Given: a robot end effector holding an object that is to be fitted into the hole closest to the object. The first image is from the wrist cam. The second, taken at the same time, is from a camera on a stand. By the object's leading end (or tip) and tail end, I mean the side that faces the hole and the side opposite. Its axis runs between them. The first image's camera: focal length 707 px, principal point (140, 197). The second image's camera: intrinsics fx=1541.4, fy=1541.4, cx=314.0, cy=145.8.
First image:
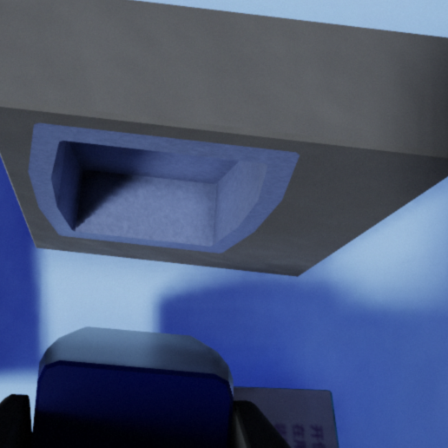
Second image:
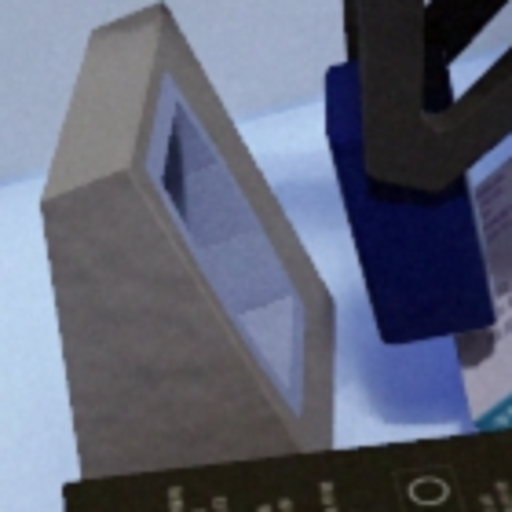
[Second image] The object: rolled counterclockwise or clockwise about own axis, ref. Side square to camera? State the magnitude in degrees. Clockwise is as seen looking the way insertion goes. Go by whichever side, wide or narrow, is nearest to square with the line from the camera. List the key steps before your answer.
Across its leading end, its midline runs from (323, 102) to (378, 306)
Square to the camera, that would run from (327, 82) to (377, 335)
So it's rolled about 35° counterclockwise
Answer: counterclockwise, 35°
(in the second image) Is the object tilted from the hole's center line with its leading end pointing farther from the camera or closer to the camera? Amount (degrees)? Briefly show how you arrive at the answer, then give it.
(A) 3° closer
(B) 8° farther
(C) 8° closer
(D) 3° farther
If it were straight, the object would be seen about 77° from end-on
It's seen about 85° from end-on
Its tail end leans 85 - 77 = 8° farther from the camera, so its leading end points closer to the camera
Answer: C
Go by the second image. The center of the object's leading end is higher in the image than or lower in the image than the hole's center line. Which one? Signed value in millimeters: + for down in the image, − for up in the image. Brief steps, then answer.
Leading end at (352, 208), hole at (232, 245)
Gap along the axis ≈ 24.8 mm
Pushed straight in, it lands at (237, 251)
Its miss has a component of 8.0 px down in the image
Scale that way ≈ 5.07 px/mm
Offset = 8.0 / 5.07 = 1.6 mm
Answer: 1.6
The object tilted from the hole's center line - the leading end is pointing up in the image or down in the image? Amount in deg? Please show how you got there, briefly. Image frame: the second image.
Leading end at (352, 208)
20 mm back along its center line: (453, 189)
If it were straight, that would be at (447, 172)
The difference has a component of 17.3 px down in the image
At about 5.22 px/mm, that's 17.3 / 5.22 = 3.3 mm
Its tail end leans asin(3.3 / 20) = 9° that way, so its leading end points up in the image
Answer: up, 9°
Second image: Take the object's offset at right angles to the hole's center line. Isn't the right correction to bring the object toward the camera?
Yes
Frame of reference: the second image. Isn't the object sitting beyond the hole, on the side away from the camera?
Yes
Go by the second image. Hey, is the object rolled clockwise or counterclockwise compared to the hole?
counterclockwise
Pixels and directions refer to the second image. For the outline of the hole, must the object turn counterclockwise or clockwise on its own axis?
clockwise
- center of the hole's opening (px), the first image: (151, 204)
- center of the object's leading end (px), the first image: (138, 345)
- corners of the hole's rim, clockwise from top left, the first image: (42, 138), (284, 165), (222, 247), (61, 229)
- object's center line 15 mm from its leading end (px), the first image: (130, 434)
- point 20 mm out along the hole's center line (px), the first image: (139, 315)
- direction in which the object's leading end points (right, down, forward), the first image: [0.09, -0.99, 0.09]
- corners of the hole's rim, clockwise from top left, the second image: (177, 93), (293, 291), (288, 399), (160, 189)
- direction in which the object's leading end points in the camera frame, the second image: [-0.97, 0.19, 0.11]
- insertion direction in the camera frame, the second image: [-0.91, 0.35, 0.23]
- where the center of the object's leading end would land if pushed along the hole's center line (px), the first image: (151, 207)
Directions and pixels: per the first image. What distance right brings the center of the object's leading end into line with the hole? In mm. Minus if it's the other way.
-0.2
